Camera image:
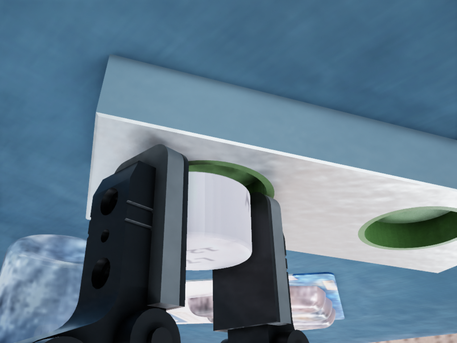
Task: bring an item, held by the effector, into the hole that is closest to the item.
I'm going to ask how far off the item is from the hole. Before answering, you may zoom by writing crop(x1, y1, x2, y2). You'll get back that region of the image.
crop(40, 30, 290, 280)
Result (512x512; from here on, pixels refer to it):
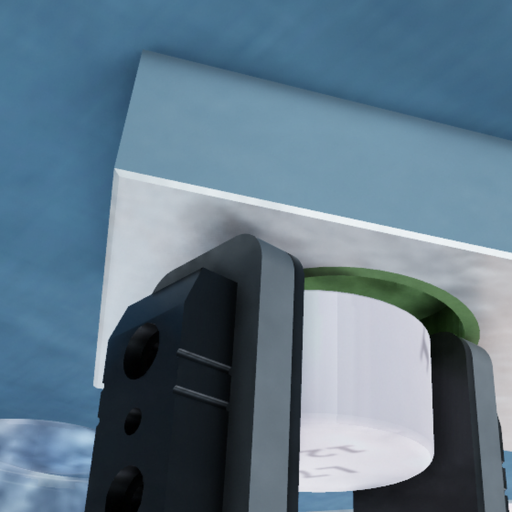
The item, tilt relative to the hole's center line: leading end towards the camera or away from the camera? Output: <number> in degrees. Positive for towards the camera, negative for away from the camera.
3
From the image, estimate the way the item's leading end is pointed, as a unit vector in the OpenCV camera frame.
[0.00, -0.89, 0.46]
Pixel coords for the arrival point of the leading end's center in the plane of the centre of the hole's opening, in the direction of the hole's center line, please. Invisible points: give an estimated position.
(317, 304)
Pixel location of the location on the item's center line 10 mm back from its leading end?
(311, 410)
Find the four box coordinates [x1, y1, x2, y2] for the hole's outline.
[233, 275, 464, 383]
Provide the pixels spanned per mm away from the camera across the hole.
3.1
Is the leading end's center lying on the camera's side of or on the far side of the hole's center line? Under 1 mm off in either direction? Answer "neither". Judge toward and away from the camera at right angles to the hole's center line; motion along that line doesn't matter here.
Camera's side
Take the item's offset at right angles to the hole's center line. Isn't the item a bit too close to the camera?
Yes
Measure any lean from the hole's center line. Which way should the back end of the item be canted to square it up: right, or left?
It should be canted left.
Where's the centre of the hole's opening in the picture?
(349, 335)
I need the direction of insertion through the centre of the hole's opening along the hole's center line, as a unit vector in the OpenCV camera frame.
[0.03, -0.86, 0.51]
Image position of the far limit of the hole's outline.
(344, 382)
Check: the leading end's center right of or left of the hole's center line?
Left
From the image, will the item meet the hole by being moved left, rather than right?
No
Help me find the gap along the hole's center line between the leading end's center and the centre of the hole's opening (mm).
6.0
